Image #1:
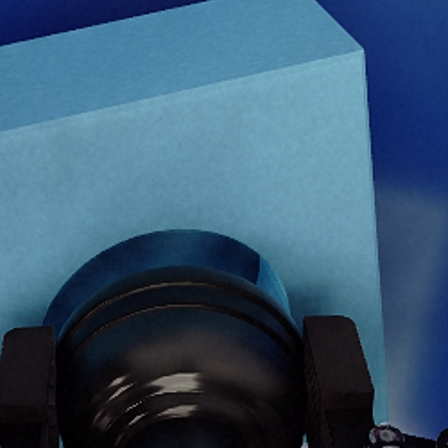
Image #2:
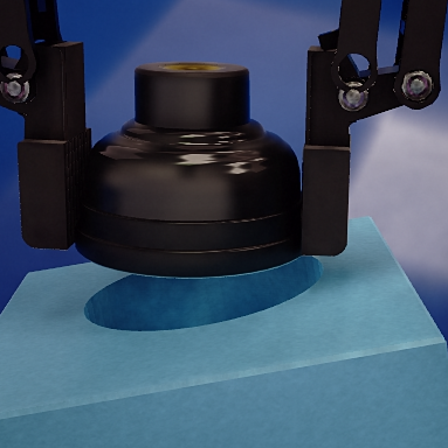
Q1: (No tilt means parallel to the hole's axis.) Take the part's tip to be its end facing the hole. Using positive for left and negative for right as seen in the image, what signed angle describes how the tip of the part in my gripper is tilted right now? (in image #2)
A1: 10°
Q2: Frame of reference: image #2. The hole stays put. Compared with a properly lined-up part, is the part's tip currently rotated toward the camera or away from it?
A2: The tip is rotated 2° away from the camera.
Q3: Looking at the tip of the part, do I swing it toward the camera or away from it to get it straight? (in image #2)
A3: Toward
